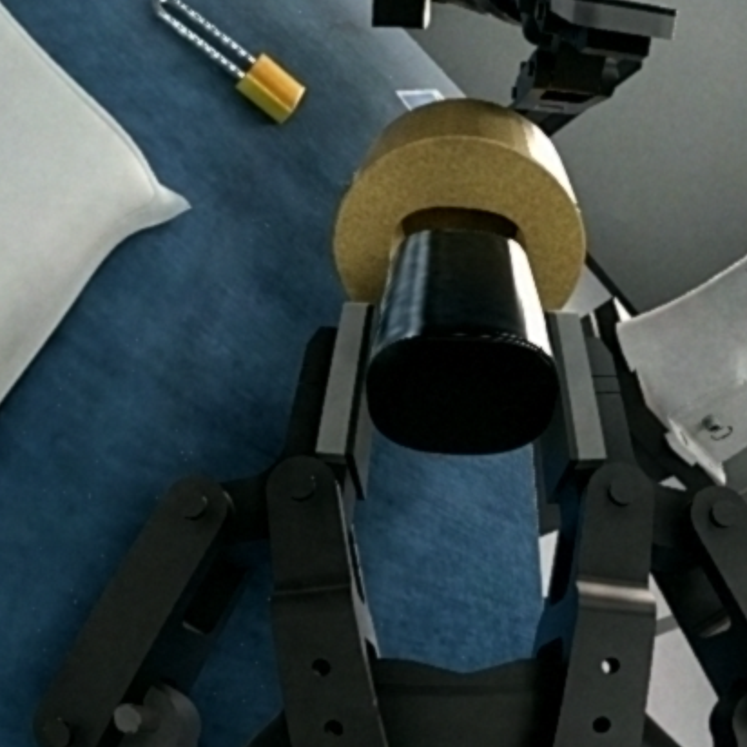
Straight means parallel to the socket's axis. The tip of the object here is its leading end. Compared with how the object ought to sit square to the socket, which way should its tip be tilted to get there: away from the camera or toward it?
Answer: Toward it
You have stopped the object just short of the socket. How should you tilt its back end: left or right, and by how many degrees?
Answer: Left, 2.1°
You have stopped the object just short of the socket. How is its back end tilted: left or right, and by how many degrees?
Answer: Right, 2.1°
